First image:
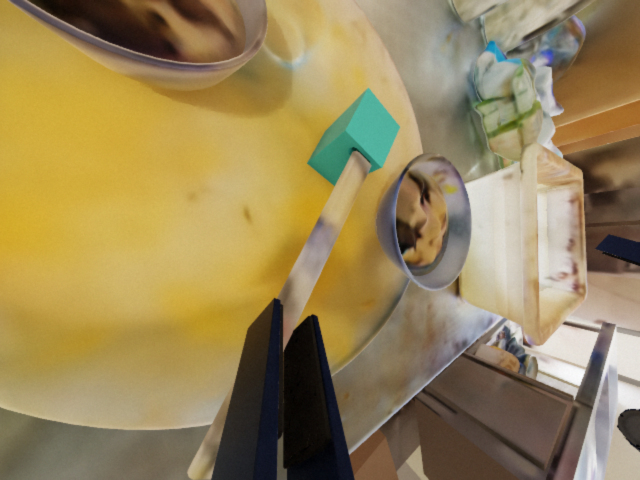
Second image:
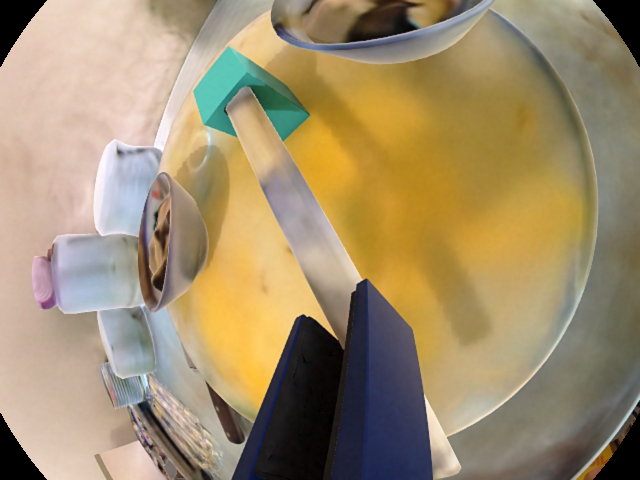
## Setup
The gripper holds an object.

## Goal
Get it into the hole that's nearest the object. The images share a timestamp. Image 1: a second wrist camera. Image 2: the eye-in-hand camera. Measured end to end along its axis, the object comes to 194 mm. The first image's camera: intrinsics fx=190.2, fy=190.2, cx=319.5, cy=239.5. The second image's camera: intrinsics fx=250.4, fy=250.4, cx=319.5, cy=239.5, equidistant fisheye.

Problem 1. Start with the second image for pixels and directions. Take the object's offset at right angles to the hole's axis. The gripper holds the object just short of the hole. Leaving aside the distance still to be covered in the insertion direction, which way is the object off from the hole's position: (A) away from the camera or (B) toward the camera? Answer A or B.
B
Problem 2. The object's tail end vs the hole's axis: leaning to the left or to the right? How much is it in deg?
Left, 0.4 degrees
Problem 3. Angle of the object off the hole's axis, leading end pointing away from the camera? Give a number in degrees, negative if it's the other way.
-0.5
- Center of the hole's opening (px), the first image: [359, 157]
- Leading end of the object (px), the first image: [361, 159]
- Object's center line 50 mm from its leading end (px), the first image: [333, 217]
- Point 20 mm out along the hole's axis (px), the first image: [348, 179]
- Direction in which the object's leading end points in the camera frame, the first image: [0.43, -0.87, 0.24]
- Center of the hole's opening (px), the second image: [238, 101]
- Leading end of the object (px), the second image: [238, 99]
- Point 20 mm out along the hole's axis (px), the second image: [249, 121]
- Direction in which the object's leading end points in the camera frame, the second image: [-0.46, -0.84, 0.28]
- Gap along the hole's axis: 1.9 mm
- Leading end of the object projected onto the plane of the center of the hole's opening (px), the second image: [237, 97]
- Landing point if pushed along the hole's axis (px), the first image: [362, 157]
